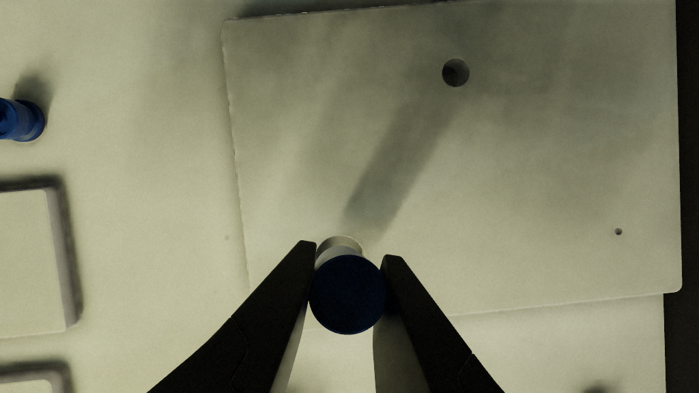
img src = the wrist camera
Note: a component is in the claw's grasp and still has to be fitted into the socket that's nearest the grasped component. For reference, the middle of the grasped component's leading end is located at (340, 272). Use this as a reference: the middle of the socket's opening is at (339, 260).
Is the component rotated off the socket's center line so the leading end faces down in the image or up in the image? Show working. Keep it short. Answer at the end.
Leading end at (340, 272)
30 mm back along its center line: (344, 283)
If it were straight, that would be at (344, 303)
The difference has a component of 18.9 px up in the image
At about 4.06 px/mm, that's 18.9 / 4.06 = 4.7 mm
Its back end leans asin(4.7 / 30) = 9° that way, so its leading end points down in the image
So: down
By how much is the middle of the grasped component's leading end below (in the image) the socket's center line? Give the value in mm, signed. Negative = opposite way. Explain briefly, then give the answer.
Leading end at (340, 272), socket at (339, 260)
Gap along the axis ≈ 17.6 mm
Pushed straight in, it lands at (338, 259)
Its miss has a component of 0.5 px up in the image
Scale that way ≈ 2.92 px/mm
Offset = 0.5 / 2.92 = 0.2 mm
So: -0.2
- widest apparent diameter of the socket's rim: 50 px
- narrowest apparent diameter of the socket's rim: 49 px
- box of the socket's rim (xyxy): [314, 235, 364, 284]
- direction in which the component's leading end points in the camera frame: [-0.05, 0.06, 1.00]
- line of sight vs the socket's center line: 13°
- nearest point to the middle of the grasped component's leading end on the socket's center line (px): (341, 273)
